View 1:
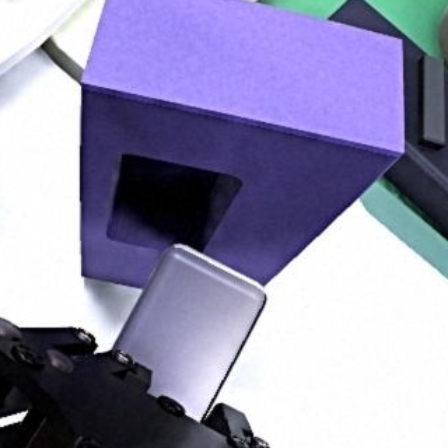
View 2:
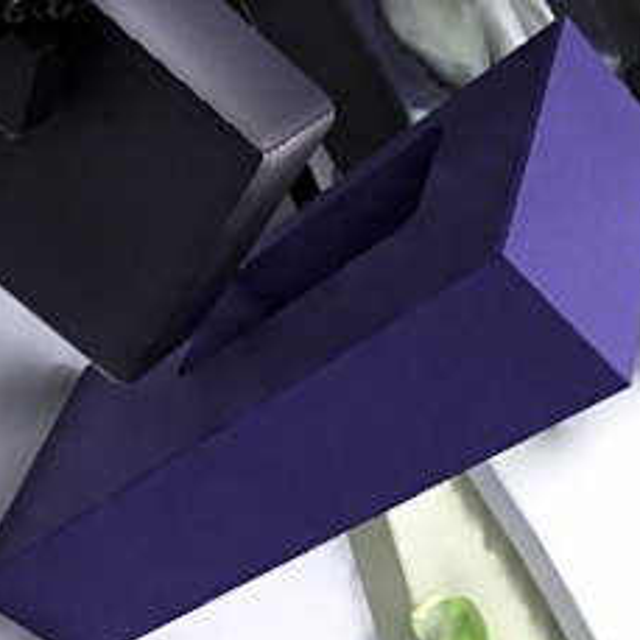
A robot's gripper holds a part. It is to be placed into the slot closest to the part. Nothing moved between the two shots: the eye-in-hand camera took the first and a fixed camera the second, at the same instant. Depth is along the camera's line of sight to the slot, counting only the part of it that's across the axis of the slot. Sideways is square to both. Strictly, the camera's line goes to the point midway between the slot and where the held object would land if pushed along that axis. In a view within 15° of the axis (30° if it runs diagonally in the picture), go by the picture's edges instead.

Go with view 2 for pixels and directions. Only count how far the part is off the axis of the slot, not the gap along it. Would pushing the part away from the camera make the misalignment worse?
No

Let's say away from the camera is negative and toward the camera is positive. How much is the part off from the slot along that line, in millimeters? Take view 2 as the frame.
+13.0 mm

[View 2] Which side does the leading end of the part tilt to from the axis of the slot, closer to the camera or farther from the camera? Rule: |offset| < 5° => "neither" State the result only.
Closer

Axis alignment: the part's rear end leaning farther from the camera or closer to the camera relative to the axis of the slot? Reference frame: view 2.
Farther

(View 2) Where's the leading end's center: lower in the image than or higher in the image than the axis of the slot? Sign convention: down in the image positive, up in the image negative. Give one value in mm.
10.0

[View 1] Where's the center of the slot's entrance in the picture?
(164, 214)

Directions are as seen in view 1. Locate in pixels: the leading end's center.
(212, 266)

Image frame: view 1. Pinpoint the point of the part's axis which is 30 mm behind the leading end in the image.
(164, 358)

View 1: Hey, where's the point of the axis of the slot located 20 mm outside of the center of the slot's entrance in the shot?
(152, 278)

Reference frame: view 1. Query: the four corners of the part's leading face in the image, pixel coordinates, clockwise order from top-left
(175, 238), (271, 288), (238, 286), (170, 251)

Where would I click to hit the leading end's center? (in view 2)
(231, 258)

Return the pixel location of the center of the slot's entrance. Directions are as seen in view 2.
(305, 254)

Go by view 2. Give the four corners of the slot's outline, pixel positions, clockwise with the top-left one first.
(220, 282), (449, 116), (413, 219), (172, 383)

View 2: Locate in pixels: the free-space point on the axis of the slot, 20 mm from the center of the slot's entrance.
(228, 183)

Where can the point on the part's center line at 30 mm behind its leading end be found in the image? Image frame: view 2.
(101, 145)

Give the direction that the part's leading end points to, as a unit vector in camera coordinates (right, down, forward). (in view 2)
[0.75, 0.64, 0.17]

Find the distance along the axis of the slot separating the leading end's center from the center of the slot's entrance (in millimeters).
13.5 mm

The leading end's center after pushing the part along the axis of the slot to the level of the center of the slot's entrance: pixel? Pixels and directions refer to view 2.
(286, 305)

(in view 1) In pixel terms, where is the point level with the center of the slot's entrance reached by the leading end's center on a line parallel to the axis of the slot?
(218, 224)

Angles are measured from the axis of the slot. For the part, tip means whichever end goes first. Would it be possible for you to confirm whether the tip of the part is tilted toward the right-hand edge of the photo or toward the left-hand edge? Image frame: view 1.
It is tilted toward the right-hand edge.

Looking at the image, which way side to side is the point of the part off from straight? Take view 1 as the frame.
Right
